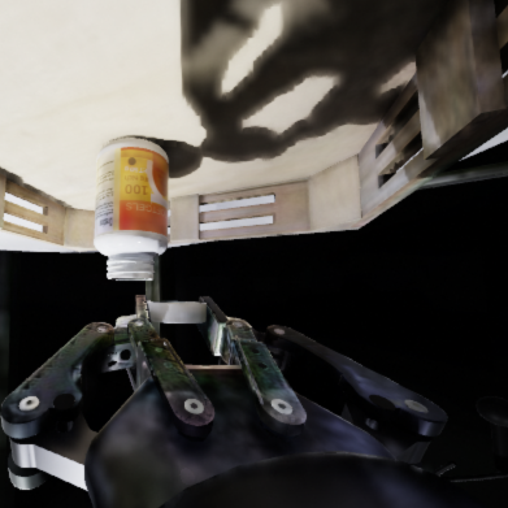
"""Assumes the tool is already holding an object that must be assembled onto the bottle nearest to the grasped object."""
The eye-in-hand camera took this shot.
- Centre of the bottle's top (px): (130, 279)
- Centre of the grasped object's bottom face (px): (174, 302)
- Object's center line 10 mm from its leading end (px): (174, 317)
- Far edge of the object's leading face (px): (172, 301)
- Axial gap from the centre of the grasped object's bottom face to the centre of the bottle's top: 16 mm
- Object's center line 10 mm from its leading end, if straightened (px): (174, 317)
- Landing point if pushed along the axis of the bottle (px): (174, 277)
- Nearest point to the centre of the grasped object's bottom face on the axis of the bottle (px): (130, 300)
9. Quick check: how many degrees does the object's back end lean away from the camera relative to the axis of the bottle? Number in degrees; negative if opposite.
1
